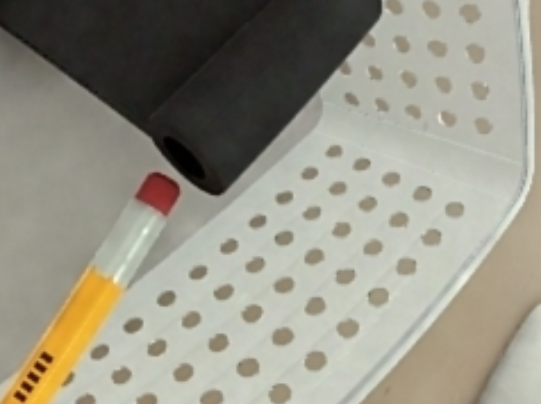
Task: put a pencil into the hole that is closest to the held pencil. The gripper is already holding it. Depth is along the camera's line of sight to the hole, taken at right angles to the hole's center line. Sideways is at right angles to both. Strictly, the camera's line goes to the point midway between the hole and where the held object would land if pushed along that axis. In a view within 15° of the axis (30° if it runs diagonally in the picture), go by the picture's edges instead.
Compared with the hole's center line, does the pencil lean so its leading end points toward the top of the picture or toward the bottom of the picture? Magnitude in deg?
15° up
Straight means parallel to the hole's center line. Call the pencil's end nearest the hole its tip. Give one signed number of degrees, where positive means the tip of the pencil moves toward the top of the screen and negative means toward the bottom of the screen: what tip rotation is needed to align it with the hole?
-15
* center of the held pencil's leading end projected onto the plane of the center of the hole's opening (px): (180, 166)
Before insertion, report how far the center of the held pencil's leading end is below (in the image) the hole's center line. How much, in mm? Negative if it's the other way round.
0.6
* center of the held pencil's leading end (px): (167, 179)
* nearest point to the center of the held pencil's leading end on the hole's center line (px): (170, 171)
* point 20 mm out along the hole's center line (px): (97, 241)
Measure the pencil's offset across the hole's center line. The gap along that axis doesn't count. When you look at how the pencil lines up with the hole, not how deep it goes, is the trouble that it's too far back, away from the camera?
Yes
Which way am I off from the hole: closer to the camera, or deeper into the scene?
Deeper into the scene.
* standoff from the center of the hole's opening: 3.3 mm
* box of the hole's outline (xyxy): [163, 136, 205, 179]
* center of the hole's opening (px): (184, 158)
